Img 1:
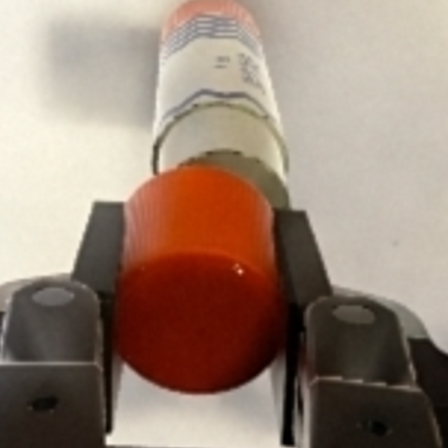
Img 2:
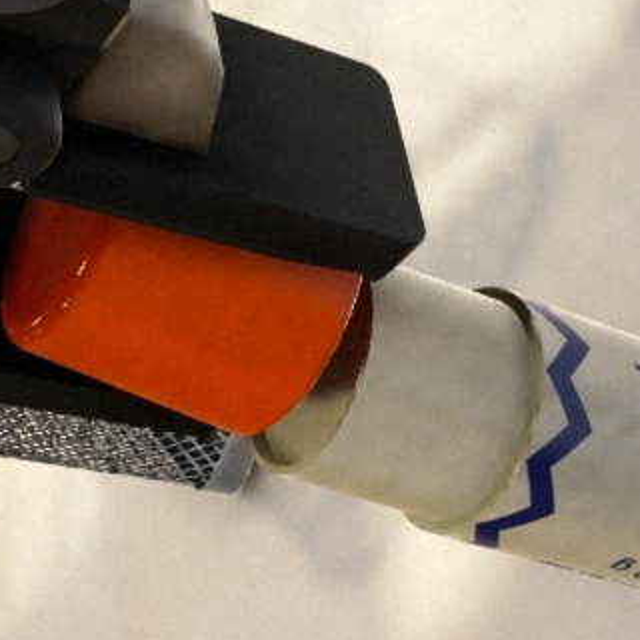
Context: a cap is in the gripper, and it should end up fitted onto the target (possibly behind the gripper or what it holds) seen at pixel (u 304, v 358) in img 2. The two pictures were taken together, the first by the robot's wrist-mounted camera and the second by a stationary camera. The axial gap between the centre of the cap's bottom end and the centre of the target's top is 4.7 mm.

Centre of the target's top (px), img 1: (223, 211)
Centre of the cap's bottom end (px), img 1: (197, 233)
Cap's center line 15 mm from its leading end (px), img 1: (196, 289)
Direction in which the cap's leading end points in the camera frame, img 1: [0.10, -0.39, 0.92]
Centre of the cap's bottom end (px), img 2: (288, 303)
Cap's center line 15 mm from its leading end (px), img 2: (153, 245)
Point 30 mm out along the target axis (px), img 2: (28, 269)
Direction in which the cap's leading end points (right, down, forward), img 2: [0.83, 0.38, 0.40]
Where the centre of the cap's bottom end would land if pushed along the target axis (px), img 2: (328, 317)
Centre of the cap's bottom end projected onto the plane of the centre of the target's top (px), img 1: (196, 220)
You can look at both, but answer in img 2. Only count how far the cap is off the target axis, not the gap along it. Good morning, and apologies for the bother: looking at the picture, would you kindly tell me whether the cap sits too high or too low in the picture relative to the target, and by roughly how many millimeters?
Too high, by 4.6 mm
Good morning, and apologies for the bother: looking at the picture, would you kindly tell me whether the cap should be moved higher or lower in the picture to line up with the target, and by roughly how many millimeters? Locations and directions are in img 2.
Lower, by 4.6 mm
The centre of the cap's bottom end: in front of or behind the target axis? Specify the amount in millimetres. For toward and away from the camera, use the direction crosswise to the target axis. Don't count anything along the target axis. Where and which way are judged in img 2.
In front, 2.1 mm
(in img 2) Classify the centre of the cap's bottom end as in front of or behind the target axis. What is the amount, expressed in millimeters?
In front, 2.1 mm
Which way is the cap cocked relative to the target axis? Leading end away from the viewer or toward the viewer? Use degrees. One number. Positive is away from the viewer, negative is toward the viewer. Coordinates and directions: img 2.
-3
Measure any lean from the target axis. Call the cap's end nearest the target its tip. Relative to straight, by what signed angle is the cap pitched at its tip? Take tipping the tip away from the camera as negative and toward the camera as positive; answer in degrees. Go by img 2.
+3°
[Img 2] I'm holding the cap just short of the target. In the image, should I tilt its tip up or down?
Up
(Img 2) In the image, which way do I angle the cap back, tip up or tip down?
Tip up
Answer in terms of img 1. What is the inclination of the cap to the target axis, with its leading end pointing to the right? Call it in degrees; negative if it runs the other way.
1
